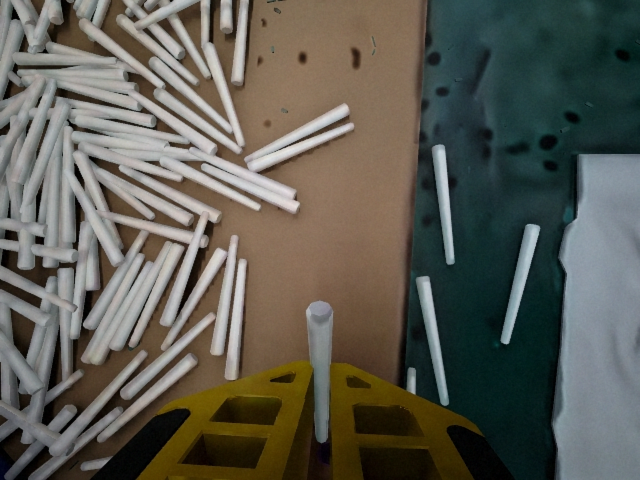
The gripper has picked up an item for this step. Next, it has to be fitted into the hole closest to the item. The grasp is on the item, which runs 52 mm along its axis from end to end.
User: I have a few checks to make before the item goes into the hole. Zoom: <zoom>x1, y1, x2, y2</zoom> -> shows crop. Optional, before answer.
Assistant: <zoom>250, 350, 380, 480</zoom>
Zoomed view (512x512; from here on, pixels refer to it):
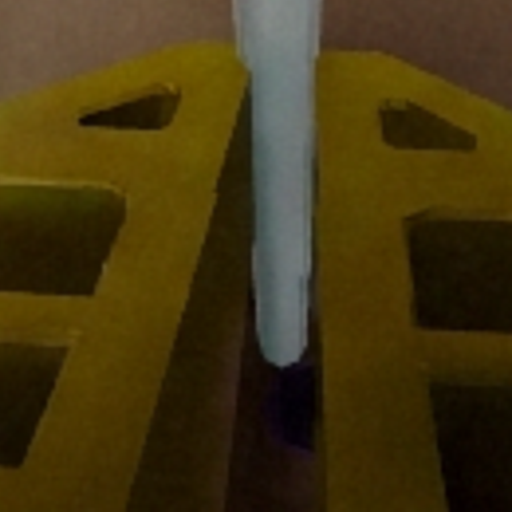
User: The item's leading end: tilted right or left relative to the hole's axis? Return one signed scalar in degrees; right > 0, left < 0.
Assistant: 0
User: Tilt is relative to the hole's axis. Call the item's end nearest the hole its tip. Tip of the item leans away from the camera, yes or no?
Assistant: Yes
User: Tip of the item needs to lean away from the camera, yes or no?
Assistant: No
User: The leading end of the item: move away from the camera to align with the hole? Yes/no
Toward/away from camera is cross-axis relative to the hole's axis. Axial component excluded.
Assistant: No
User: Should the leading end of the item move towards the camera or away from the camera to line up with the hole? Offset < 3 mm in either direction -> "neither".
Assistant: Towards
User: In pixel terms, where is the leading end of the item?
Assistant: (282, 348)
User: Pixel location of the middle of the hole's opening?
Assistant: (311, 407)
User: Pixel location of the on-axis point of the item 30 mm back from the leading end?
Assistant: (278, 88)
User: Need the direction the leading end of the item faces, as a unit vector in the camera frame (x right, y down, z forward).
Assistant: [0.01, 0.84, 0.54]
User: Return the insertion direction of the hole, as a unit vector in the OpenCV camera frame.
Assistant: [0.02, 0.89, 0.46]
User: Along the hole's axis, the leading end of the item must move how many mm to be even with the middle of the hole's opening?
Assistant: 1.0 mm
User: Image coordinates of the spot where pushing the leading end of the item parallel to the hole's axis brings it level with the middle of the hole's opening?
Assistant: (282, 357)
